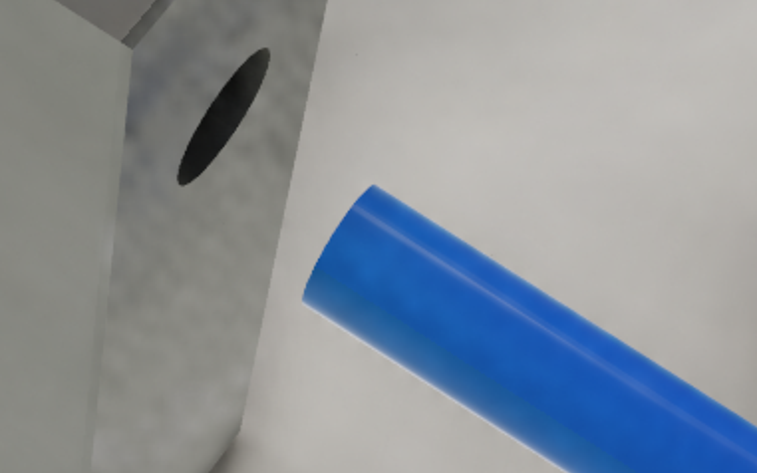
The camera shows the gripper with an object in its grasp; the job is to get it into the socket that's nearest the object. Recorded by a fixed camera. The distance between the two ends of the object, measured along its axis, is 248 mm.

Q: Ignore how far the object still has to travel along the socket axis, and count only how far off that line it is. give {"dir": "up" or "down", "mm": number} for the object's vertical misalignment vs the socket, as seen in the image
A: {"dir": "down", "mm": 2.6}

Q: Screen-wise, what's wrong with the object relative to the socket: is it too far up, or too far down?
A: It's too far down on the screen.

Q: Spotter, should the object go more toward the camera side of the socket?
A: No
